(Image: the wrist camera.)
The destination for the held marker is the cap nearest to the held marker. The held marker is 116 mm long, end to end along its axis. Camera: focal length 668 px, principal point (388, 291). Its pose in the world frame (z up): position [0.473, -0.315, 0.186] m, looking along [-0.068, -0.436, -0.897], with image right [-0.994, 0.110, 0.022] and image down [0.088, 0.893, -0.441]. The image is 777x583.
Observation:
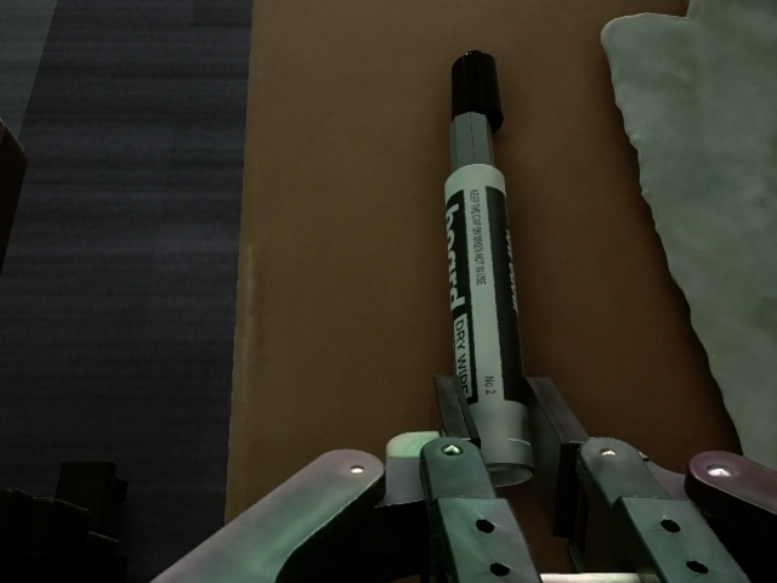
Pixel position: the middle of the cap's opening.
(477, 123)

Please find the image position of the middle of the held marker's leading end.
(469, 126)

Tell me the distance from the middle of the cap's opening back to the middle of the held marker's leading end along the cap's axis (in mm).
4.2 mm

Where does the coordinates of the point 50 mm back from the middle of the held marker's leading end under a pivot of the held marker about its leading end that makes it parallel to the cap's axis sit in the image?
(477, 258)

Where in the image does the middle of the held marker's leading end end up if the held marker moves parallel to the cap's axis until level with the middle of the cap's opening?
(469, 116)

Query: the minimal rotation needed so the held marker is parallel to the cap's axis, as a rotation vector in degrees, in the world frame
[-5, 1, 0]

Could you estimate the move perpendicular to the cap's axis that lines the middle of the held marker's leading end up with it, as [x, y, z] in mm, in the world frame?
[-3.2, 0.4, -3.2]

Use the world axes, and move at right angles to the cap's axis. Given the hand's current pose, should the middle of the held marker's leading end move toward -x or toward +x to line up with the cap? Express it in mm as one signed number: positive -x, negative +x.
+3.2

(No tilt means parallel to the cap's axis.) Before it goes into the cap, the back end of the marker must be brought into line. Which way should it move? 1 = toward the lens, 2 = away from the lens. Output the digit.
2

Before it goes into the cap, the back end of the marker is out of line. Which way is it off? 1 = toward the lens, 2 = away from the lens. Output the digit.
1

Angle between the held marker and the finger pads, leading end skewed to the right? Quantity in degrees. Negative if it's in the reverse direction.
+1

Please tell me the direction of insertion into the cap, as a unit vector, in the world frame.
[-0.12, -0.99, 0.00]

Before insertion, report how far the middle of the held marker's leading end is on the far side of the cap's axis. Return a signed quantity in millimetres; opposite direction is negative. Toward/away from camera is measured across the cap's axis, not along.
-3.7

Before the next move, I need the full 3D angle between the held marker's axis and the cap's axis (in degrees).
5 degrees
